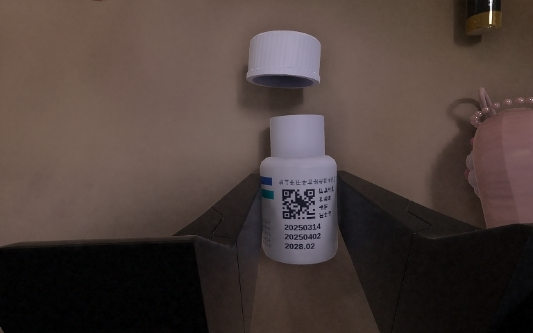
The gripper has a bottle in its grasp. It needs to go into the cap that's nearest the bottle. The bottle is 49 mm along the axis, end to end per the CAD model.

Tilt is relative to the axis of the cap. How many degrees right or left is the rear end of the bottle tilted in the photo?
5° right.
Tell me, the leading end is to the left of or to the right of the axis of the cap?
right
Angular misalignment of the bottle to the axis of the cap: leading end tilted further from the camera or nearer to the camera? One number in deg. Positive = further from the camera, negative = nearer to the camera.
+1
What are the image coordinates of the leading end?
[296, 117]
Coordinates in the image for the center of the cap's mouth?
[282, 82]
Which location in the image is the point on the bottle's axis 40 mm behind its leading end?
[299, 229]
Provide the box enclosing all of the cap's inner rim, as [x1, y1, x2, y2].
[251, 75, 314, 87]
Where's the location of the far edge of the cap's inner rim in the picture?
[283, 87]
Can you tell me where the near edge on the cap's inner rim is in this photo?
[282, 75]
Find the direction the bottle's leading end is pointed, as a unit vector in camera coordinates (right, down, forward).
[-0.03, -1.00, -0.07]
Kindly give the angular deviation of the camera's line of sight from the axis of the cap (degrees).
79°
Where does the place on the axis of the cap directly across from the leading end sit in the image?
[280, 116]
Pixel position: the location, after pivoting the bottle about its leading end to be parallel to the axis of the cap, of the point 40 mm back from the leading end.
[289, 228]
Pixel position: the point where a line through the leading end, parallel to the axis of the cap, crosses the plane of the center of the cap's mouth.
[298, 84]
